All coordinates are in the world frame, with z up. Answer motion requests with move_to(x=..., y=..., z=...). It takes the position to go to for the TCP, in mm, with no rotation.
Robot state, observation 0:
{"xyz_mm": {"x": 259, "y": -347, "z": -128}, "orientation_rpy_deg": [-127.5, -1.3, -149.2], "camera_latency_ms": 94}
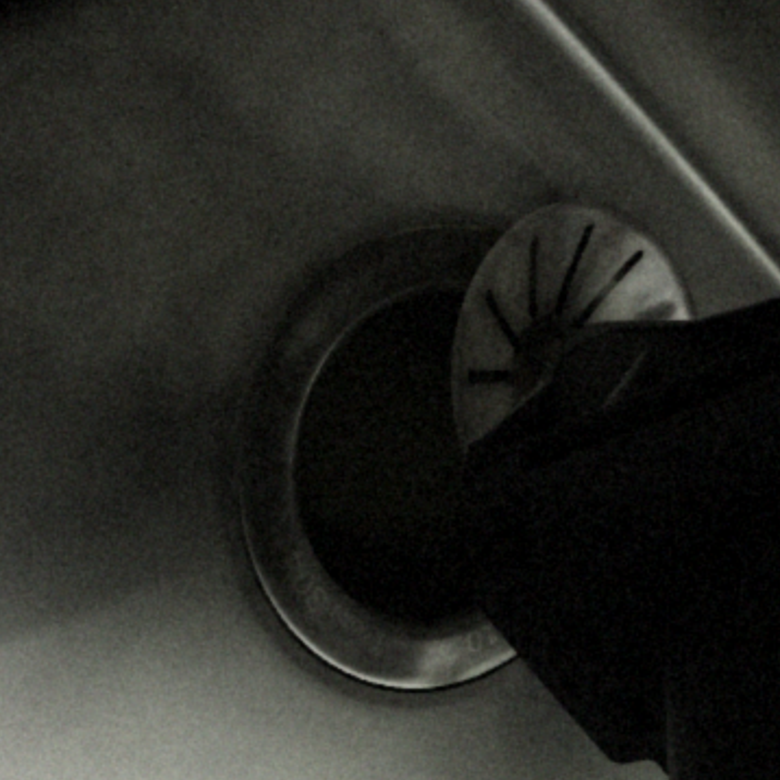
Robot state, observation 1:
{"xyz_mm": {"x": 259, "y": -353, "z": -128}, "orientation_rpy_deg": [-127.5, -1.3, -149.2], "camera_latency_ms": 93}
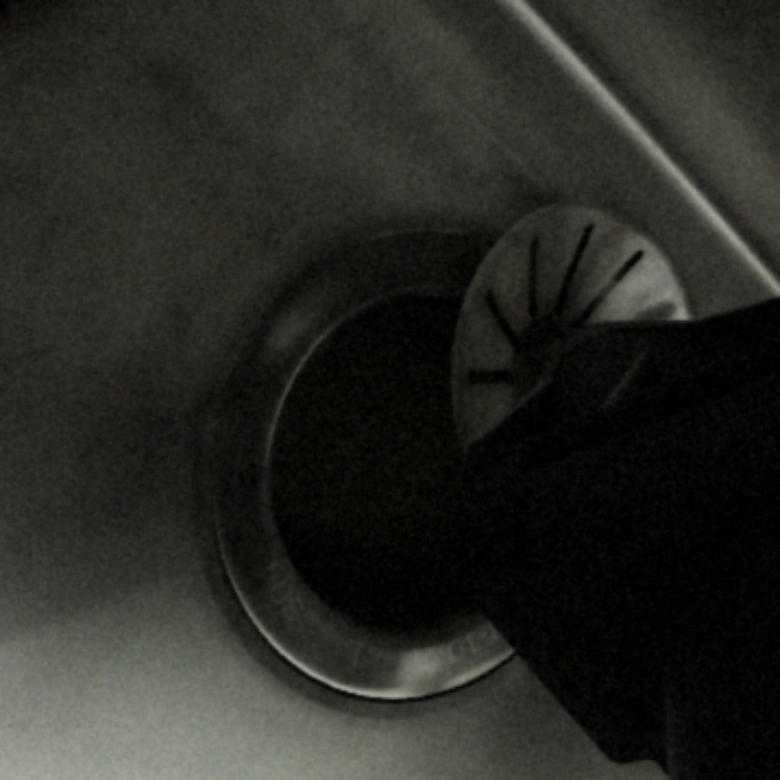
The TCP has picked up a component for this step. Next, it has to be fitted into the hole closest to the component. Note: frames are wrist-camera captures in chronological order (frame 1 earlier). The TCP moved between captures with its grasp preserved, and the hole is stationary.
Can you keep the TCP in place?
move_to(x=259, y=-353, z=-128)
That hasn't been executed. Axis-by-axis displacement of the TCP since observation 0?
{"x": 0, "y": -6, "z": 0}
